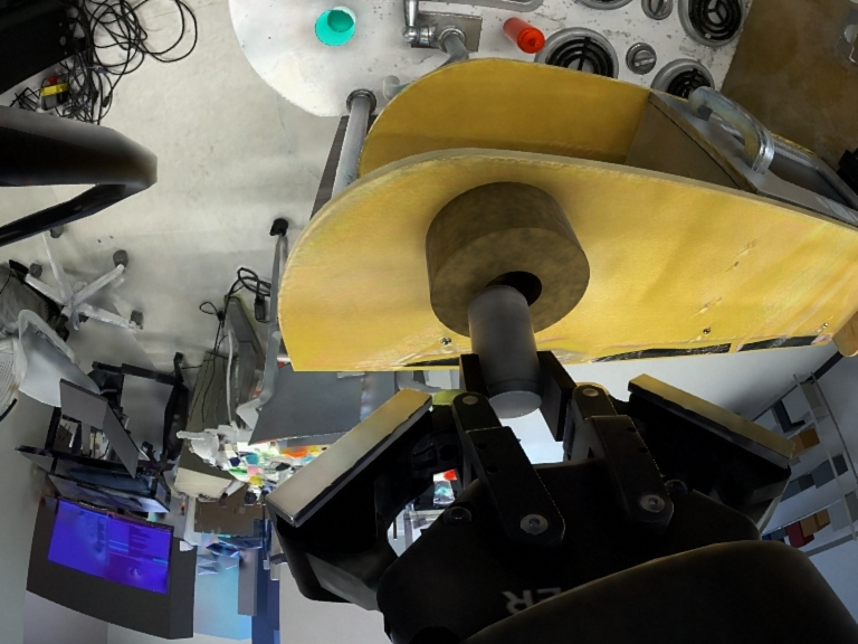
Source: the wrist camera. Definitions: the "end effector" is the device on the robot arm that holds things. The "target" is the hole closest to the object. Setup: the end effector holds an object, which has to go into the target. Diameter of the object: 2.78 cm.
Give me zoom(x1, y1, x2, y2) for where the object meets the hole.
zoom(420, 280, 630, 490)
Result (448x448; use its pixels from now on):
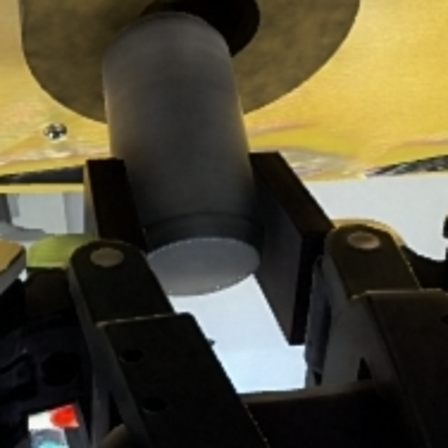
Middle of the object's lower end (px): (163, 49)
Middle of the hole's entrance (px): (197, 28)
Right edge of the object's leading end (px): (218, 37)
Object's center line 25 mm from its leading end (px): (178, 141)
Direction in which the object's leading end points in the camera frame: [-0.02, -0.77, 0.64]
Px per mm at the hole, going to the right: 4.5
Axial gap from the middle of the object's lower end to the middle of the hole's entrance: 2.2 mm
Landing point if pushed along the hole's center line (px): (161, 41)

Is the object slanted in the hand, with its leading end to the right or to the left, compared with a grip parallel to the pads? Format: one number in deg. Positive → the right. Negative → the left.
0

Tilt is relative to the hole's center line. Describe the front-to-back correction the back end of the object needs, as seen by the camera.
Leaning away from the camera

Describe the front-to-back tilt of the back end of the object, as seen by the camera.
Leaning toward the camera

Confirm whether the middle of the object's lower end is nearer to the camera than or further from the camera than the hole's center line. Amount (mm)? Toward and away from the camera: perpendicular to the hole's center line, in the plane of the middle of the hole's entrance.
Further, 1.2 mm

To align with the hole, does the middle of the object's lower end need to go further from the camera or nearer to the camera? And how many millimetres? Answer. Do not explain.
Nearer, 1.2 mm

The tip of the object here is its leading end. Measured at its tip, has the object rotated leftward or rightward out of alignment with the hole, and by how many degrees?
Rightward, 3°

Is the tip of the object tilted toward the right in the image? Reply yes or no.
yes
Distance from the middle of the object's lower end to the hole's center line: 8.4 mm
